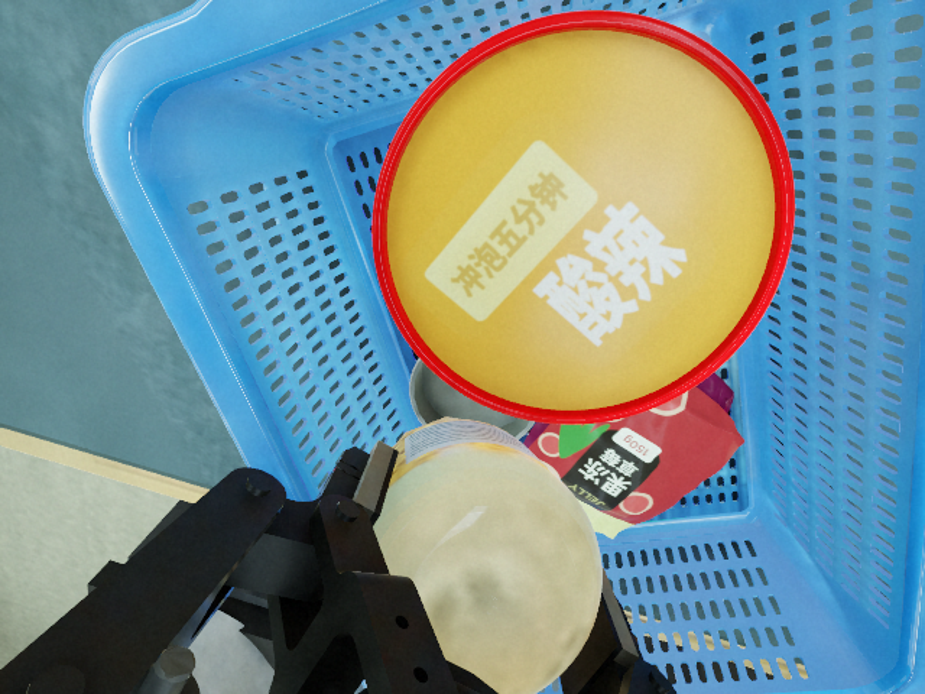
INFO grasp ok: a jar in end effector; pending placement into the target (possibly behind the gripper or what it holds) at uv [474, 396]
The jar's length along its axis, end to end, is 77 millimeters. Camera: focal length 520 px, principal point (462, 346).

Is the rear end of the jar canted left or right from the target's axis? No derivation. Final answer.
Right
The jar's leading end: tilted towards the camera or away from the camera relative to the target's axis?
Away
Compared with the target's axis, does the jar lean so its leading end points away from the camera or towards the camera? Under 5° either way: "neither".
Away
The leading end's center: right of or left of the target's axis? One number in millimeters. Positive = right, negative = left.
0.3
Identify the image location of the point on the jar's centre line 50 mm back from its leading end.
(471, 554)
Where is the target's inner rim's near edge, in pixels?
(486, 341)
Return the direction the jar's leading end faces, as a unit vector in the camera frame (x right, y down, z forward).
[-0.12, -0.04, 0.99]
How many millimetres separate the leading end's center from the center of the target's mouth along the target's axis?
78.9 mm
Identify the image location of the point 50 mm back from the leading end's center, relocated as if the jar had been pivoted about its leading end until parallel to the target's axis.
(429, 611)
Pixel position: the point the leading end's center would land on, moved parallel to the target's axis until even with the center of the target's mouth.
(475, 396)
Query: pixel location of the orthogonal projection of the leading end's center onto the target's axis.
(452, 498)
